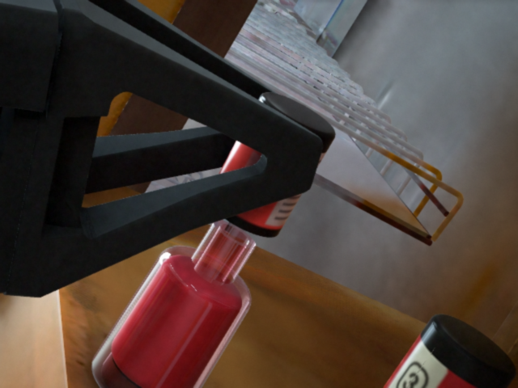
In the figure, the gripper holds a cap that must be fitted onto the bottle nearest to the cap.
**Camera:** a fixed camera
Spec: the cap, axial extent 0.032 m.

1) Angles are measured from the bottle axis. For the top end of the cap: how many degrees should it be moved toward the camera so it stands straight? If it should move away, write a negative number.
-3°
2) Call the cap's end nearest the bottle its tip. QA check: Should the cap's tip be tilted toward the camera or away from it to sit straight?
The tip should be tilted 3° toward the camera.
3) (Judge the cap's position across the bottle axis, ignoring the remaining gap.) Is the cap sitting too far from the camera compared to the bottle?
Yes
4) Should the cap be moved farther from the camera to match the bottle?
No
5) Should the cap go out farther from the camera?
No
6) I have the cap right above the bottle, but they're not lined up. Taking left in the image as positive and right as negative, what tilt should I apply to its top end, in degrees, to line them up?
-3°
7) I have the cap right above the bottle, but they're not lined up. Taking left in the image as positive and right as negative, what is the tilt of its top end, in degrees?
3°
